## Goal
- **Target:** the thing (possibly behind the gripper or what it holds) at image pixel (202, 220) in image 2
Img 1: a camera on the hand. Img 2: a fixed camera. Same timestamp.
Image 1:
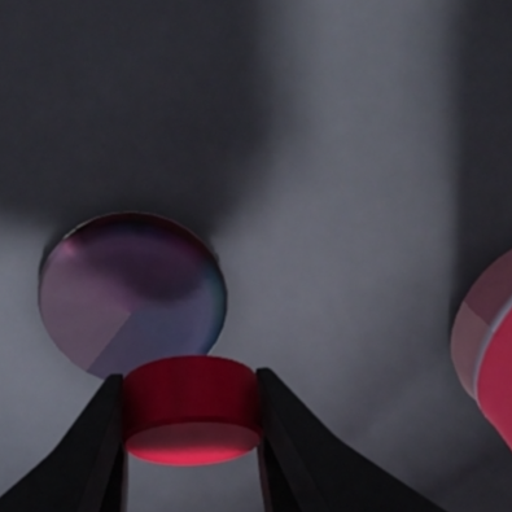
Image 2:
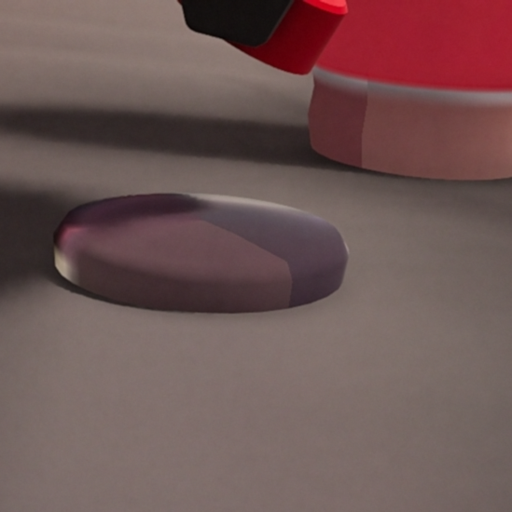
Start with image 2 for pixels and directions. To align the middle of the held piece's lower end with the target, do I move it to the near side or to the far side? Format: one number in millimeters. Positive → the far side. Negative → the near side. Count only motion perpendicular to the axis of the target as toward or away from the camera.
-15
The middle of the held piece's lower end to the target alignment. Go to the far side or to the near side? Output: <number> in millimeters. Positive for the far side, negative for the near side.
-15
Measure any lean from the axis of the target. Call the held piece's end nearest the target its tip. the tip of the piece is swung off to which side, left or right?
left
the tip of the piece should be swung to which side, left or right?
right
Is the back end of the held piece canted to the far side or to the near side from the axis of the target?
Near side
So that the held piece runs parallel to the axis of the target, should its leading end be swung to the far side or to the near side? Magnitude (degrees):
8° to the near side
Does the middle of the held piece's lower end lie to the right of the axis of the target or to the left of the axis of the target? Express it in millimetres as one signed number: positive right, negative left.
5
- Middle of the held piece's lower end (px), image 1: (189, 387)
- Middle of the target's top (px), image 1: (129, 314)
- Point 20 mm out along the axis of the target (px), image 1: (123, 353)
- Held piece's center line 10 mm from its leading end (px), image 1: (191, 428)
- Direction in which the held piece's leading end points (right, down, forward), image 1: [-0.03, -0.72, 0.69]
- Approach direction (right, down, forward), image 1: [-0.02, -0.32, 0.95]
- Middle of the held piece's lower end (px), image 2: (242, 29)
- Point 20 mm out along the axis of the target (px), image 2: (208, 113)
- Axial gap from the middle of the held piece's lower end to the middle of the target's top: 33 mm
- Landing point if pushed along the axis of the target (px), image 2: (230, 203)
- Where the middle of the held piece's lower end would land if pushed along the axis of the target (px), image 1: (186, 314)
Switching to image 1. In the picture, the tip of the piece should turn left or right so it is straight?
right
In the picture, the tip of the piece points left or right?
left
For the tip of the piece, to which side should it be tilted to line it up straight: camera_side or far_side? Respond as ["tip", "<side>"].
["tip", "far_side"]
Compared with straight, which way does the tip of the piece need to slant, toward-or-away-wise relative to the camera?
Away from the camera
